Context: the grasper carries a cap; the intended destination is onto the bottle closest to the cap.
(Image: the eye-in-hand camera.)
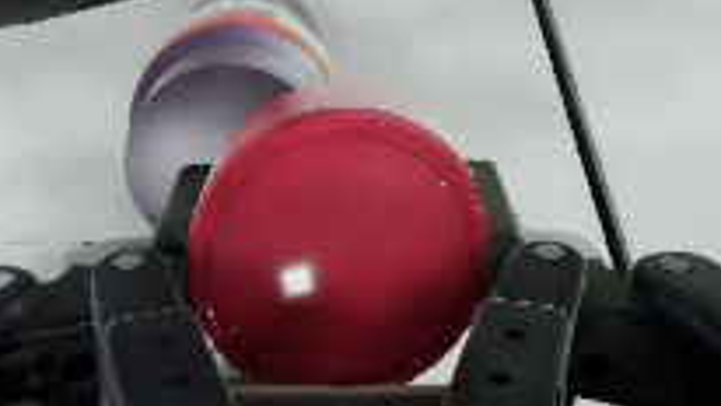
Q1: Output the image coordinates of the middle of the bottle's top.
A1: (226, 163)
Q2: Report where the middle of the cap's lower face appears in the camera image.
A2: (337, 211)
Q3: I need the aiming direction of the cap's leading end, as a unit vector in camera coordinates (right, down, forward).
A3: [-0.03, -0.13, 0.99]
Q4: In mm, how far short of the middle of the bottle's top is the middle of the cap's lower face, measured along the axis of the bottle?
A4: 14.2 mm
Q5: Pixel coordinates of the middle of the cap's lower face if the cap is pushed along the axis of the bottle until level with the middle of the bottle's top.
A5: (335, 184)
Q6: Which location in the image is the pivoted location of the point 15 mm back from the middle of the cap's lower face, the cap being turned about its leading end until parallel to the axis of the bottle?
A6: (340, 244)
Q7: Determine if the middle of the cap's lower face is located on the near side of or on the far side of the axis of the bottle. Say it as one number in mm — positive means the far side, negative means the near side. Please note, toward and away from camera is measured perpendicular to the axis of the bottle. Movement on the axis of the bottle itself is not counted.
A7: 3.6
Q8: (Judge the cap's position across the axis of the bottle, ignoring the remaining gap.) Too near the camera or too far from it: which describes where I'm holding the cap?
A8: Too far from it.
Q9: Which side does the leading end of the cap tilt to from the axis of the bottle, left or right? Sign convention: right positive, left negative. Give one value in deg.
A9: 2
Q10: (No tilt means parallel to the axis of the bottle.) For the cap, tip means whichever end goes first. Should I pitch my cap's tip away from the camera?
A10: No.
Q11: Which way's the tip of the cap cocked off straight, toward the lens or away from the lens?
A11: Away
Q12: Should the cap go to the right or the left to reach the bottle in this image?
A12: The left
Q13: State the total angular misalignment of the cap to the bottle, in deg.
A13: 5
